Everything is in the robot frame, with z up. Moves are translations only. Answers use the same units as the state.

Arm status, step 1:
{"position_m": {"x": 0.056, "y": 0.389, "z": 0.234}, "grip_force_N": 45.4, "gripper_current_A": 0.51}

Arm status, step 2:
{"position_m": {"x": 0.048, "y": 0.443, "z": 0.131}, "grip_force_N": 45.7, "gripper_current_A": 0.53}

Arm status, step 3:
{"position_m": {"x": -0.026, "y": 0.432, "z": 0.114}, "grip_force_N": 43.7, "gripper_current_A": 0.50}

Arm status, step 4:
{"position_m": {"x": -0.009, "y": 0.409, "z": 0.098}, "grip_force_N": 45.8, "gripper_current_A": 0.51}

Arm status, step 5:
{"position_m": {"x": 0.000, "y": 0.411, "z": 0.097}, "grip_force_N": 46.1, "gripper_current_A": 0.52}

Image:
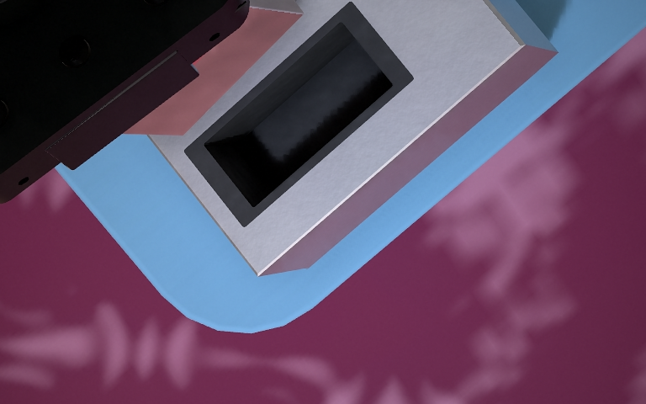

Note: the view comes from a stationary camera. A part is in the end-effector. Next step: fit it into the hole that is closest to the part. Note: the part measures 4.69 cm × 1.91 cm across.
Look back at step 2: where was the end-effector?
{"x": 0.048, "y": 0.443, "z": 0.131}
